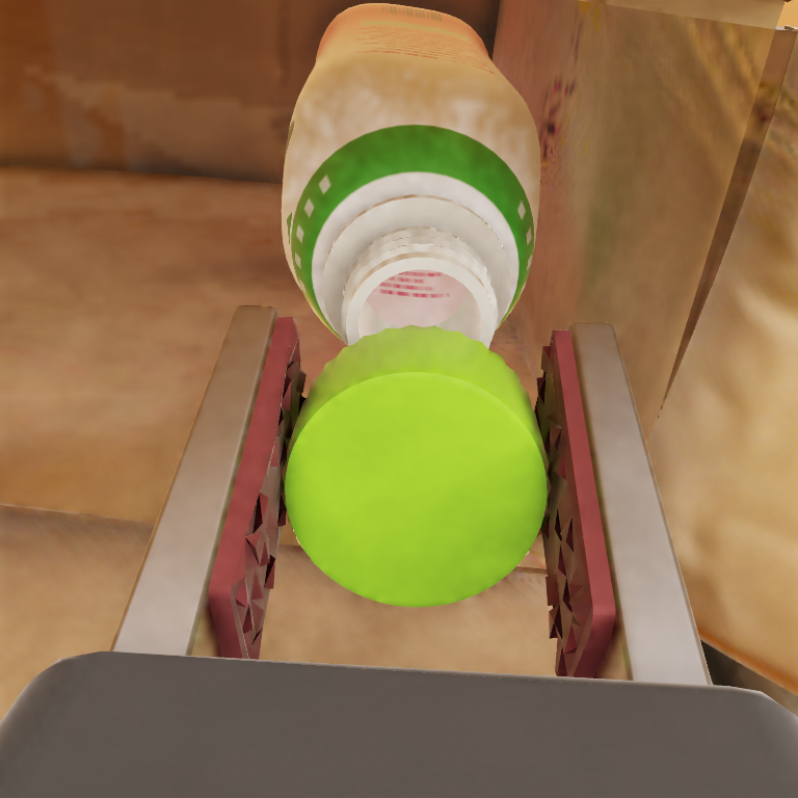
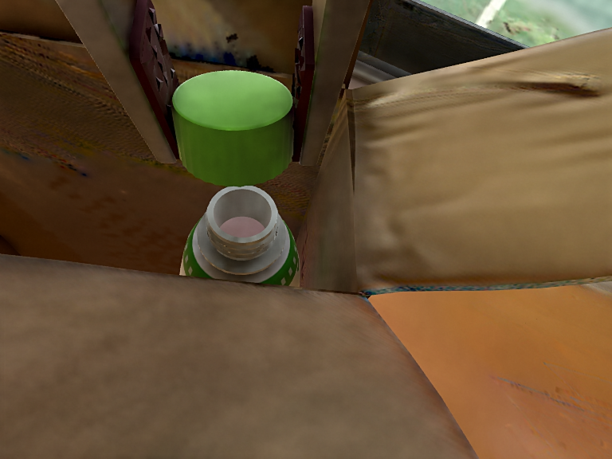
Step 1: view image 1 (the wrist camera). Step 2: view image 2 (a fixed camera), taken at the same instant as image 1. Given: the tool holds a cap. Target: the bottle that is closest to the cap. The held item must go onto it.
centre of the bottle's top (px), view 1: [420, 327]
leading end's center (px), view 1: [417, 440]
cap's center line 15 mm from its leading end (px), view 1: [415, 492]
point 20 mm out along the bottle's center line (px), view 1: [426, 390]
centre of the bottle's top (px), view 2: [242, 212]
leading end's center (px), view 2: [237, 150]
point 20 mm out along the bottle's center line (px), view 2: [243, 177]
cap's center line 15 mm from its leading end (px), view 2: [234, 101]
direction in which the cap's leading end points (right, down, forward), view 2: [-0.08, 0.67, 0.74]
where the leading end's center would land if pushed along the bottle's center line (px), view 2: [237, 212]
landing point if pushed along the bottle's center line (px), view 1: [409, 327]
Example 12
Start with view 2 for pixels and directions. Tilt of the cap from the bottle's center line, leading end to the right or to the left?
right
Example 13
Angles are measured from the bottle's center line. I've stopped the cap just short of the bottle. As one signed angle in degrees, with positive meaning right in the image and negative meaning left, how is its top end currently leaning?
-3°
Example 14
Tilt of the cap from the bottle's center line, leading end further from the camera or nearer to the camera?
nearer
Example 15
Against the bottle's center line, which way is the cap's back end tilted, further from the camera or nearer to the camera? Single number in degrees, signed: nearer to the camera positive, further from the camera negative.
-12
